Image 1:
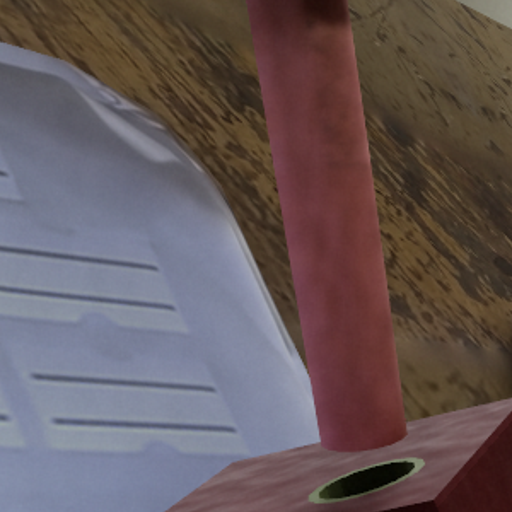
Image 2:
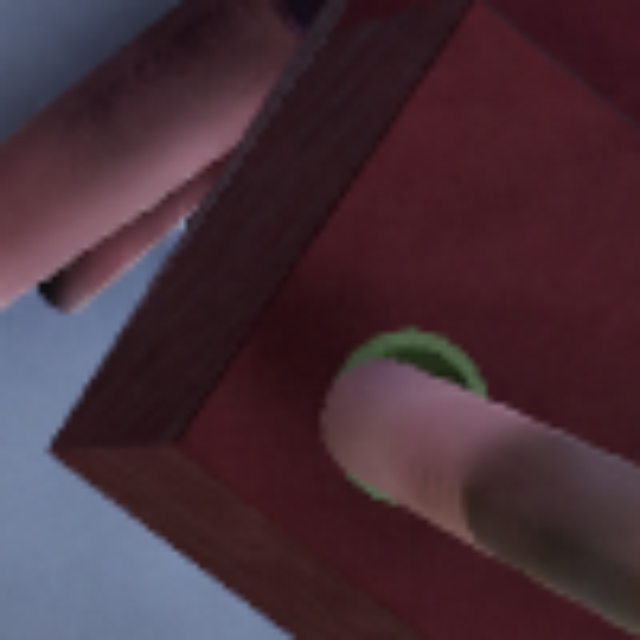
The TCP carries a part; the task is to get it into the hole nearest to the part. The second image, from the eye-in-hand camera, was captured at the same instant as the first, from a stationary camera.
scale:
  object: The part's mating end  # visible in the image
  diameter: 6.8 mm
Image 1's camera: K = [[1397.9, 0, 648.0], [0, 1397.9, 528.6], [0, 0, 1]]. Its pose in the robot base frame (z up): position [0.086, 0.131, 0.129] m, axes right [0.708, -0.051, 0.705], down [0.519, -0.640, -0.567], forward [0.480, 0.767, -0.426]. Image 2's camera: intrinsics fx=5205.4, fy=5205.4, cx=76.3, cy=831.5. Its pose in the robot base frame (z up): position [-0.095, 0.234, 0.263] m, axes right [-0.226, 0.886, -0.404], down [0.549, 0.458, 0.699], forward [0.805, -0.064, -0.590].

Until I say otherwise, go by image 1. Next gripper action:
Tilt the part's back end 10° to the left and 6° further from the camera, pivoting on its leading end. Shift the part 1 mm to the left and 3 mm further from the camera. Then push it straight in.
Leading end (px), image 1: (366, 450)
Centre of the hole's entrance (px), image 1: (366, 479)
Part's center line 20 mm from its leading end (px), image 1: (326, 192)
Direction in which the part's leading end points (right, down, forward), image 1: [0.07, 0.93, 0.36]
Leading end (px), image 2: (375, 417)
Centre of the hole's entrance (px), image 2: (409, 417)
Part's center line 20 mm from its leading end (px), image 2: (470, 465)
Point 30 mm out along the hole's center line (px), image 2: (631, 403)
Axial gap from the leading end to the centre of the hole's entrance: 3 mm
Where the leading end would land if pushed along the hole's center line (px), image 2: (356, 419)
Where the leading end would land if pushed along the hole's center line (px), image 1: (378, 485)
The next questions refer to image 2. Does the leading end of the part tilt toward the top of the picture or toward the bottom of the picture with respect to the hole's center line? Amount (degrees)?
8° up
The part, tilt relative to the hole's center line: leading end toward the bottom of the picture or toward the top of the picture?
Up
